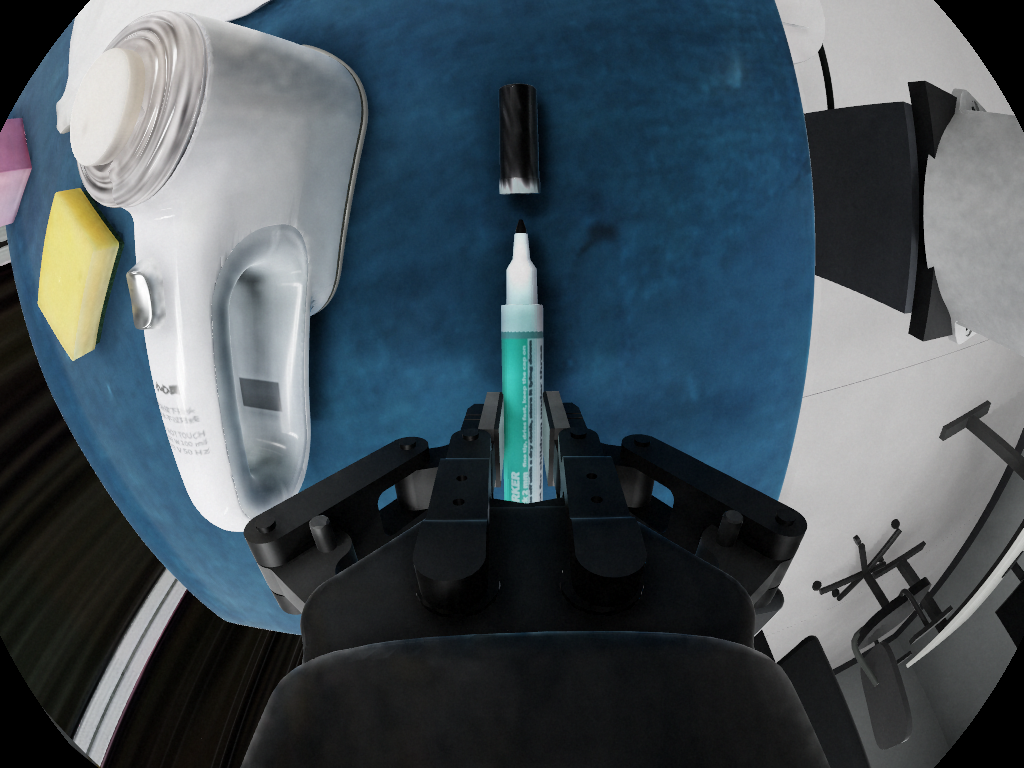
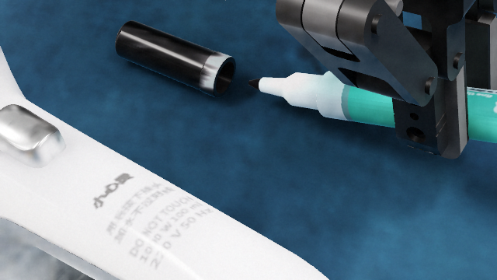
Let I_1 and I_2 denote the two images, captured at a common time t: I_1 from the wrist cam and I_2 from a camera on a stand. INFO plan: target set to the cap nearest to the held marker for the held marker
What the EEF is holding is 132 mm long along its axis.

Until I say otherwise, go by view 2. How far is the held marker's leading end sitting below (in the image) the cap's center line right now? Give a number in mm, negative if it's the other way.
-1.5

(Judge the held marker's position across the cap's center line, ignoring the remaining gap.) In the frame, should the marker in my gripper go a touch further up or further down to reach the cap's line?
down

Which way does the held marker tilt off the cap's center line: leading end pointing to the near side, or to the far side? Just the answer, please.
far side

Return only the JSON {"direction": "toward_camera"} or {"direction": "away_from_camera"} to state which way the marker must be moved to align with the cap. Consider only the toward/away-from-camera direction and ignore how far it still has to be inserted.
{"direction": "away_from_camera"}

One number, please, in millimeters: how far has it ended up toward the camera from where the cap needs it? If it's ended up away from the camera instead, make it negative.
+1.6 mm

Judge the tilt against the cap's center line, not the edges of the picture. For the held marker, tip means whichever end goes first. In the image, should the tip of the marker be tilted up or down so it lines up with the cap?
up

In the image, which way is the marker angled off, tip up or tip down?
Tip down
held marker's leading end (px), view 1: [520, 219]
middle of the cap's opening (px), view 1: [519, 193]
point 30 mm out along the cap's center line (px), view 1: [521, 267]
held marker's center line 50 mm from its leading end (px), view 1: [522, 346]
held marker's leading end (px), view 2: [249, 82]
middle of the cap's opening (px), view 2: [224, 77]
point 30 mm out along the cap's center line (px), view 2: [297, 106]
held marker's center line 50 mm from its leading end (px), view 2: [369, 99]
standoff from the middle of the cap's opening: 10.5 mm
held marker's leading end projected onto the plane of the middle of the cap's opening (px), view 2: [224, 73]
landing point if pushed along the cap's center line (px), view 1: [520, 193]
